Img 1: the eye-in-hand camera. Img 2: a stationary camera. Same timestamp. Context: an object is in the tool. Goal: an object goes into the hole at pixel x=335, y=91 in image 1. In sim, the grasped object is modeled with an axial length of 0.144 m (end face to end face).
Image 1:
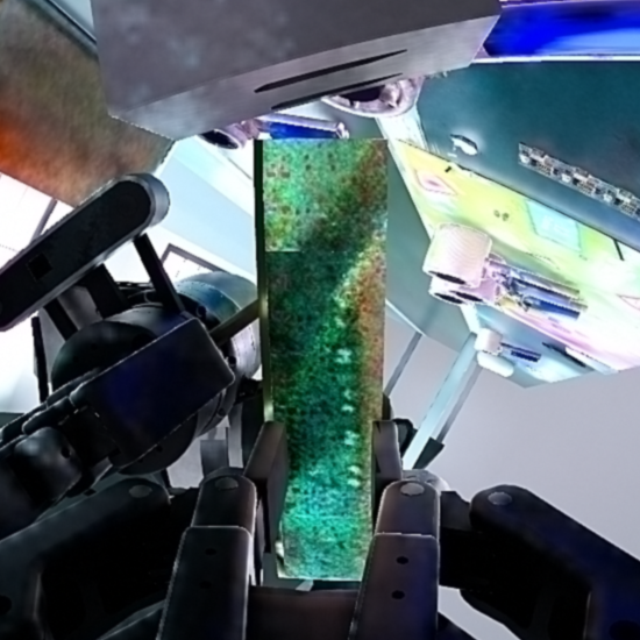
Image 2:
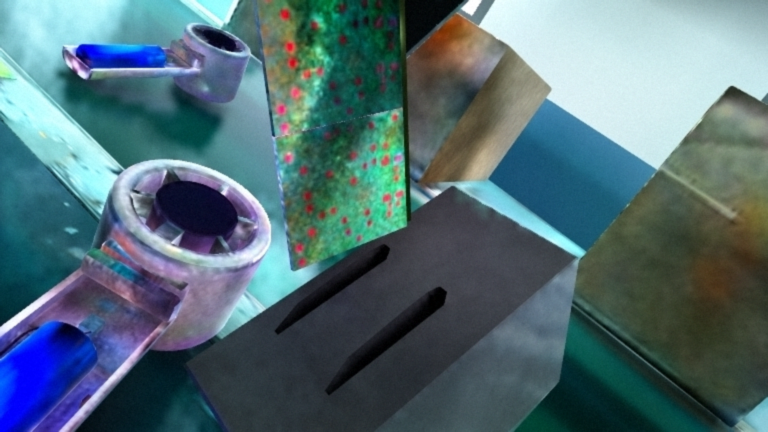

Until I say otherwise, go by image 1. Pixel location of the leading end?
(319, 138)
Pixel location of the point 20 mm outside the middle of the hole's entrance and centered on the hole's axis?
(354, 166)
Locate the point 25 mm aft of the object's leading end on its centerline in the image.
(320, 237)
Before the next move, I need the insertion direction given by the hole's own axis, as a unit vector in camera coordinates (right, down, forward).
[-0.24, -0.97, -0.09]
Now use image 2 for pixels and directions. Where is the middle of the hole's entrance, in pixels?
(333, 285)
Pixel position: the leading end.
(354, 242)
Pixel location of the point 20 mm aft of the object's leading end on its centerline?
(348, 157)
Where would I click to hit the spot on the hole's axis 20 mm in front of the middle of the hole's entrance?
(315, 224)
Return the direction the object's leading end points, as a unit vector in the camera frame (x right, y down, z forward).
[0.05, 0.91, 0.41]
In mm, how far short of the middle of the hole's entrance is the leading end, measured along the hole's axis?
11.4 mm
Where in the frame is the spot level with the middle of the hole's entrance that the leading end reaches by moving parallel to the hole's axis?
(362, 276)
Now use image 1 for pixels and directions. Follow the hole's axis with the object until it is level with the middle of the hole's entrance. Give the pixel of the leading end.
(308, 95)
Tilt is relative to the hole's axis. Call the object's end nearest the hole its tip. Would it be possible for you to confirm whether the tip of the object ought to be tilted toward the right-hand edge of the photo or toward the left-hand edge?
It ought to be tilted toward the left-hand edge.
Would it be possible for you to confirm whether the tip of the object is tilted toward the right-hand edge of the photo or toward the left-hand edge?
It is tilted toward the right-hand edge.
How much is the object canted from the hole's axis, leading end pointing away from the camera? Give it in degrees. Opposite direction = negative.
-11
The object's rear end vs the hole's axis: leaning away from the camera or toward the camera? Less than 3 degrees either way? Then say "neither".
Away
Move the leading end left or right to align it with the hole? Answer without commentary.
Right
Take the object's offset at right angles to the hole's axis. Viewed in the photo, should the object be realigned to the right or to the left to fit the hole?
Right
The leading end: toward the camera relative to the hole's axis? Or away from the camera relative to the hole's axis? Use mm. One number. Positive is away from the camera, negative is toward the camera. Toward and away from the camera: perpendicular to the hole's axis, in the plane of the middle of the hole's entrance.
-2.6
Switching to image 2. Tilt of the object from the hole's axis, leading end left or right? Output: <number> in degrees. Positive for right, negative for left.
-9
